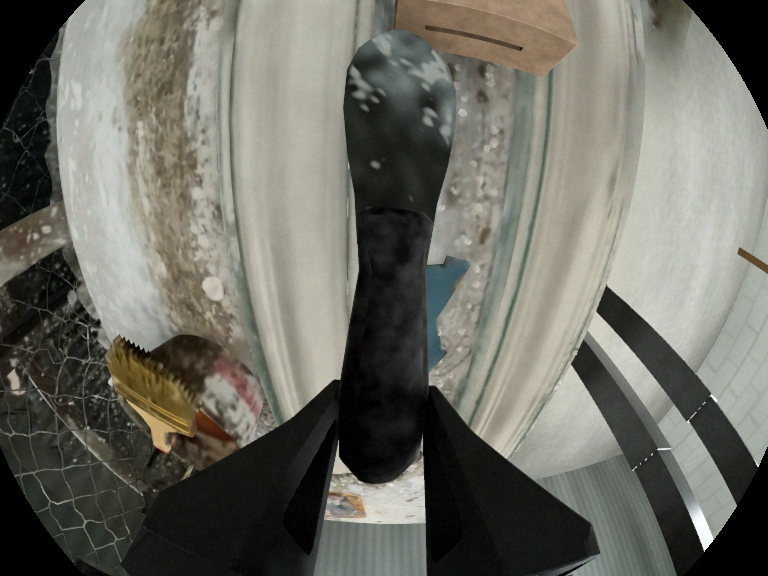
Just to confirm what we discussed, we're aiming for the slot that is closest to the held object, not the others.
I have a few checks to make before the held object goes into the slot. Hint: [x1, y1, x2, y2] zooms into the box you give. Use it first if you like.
[270, 0, 700, 430]
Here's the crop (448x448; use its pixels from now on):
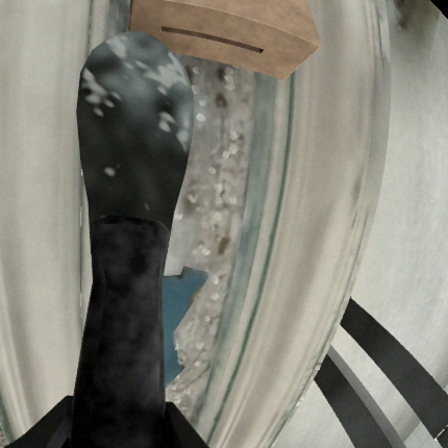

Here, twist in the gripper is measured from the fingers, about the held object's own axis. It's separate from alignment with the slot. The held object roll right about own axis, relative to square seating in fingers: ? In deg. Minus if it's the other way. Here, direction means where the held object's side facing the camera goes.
15

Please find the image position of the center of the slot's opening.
(214, 38)

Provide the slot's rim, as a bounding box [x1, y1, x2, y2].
[160, 26, 264, 53]

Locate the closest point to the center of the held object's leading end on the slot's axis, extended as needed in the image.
(214, 43)

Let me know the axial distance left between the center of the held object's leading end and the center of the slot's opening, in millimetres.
3.4 mm

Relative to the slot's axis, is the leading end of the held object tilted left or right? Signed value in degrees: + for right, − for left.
0

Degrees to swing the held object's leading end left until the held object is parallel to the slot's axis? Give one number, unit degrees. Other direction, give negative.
0

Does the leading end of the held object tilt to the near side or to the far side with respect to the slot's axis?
far side

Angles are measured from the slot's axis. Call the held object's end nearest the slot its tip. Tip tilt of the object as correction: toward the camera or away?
As correction, the tip should be tilted 3° toward the camera.

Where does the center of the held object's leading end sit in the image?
(142, 32)

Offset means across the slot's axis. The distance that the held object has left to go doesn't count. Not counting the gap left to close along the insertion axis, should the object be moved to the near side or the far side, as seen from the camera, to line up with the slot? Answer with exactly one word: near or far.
far

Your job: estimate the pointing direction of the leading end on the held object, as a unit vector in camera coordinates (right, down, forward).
[0.07, -0.99, -0.09]

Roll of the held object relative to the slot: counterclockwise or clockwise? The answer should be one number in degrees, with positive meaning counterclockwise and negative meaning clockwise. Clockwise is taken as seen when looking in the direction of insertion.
-11

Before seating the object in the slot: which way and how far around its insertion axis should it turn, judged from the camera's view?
counterclockwise 11°
